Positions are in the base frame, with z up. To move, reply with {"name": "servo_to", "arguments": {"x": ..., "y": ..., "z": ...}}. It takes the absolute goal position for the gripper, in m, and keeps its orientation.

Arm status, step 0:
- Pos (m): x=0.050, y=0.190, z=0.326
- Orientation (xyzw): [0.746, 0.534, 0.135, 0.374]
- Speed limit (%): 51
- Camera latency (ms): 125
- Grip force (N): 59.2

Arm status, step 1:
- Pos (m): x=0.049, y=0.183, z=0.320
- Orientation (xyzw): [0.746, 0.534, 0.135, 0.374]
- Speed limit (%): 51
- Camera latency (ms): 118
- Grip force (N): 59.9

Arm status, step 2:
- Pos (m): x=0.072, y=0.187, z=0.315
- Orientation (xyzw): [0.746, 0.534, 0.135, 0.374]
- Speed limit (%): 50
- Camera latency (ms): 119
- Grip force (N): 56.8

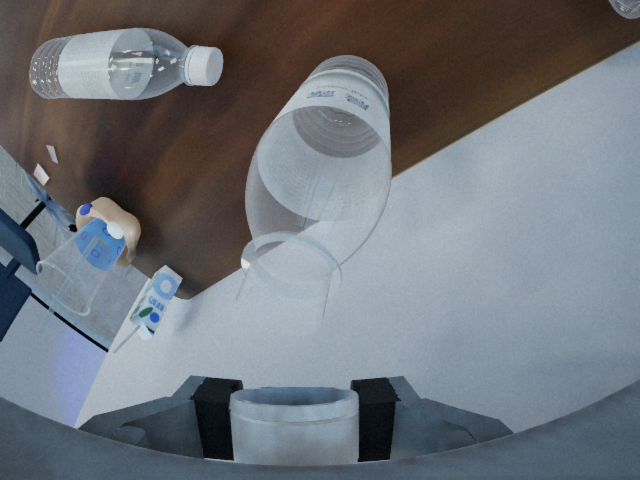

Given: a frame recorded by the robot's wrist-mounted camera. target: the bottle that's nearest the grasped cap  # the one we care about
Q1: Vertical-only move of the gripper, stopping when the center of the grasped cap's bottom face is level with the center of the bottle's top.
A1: {"name": "servo_to", "arguments": {"x": 0.072, "y": 0.187, "z": 0.277}}

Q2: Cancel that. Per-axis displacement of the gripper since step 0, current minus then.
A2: x=0.022, y=-0.003, z=-0.011
